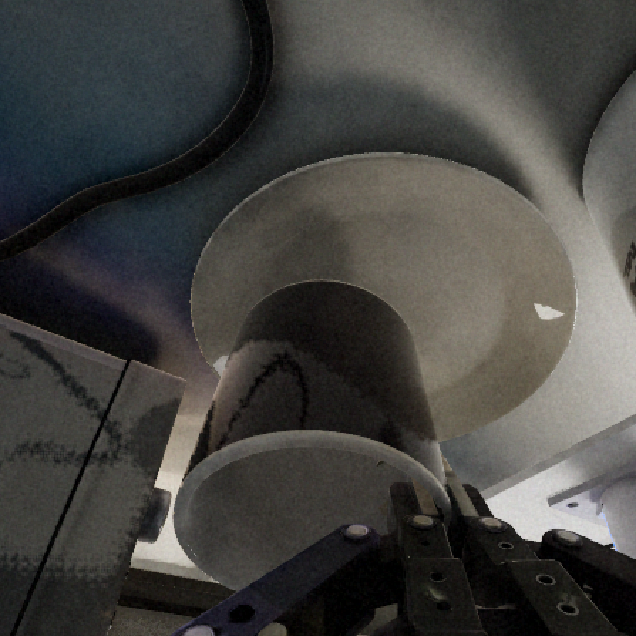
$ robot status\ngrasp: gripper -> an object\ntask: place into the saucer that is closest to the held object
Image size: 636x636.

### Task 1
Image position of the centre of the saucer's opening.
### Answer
[379, 350]
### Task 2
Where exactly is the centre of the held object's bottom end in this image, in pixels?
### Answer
[326, 364]
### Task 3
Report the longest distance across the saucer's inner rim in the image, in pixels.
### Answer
376 px
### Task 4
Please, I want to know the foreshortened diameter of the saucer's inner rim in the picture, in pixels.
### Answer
282 px
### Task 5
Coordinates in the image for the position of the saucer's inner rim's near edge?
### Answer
[401, 161]
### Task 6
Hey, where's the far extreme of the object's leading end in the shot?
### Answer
[327, 432]
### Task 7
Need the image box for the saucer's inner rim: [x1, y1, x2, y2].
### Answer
[196, 164, 572, 446]
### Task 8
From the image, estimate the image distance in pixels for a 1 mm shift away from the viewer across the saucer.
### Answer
1.4
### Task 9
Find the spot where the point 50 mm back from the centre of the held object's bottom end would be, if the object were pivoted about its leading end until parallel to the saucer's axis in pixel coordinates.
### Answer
[318, 453]
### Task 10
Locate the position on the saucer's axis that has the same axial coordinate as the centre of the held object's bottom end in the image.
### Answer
[379, 378]
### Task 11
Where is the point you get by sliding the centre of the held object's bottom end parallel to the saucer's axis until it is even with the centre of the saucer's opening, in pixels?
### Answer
[329, 336]
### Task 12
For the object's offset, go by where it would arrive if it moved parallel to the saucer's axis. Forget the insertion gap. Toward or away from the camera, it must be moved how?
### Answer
Away from the camera
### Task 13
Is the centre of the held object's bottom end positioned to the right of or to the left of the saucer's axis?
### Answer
left
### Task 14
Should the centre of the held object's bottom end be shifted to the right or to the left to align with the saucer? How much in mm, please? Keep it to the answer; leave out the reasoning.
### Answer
right, 25.7 mm
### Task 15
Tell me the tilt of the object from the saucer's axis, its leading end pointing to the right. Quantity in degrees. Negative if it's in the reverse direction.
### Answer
-2
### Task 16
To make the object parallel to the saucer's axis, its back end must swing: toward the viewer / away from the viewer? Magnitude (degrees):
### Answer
away, 14 deg
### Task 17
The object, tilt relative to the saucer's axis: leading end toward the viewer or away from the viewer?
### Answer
away
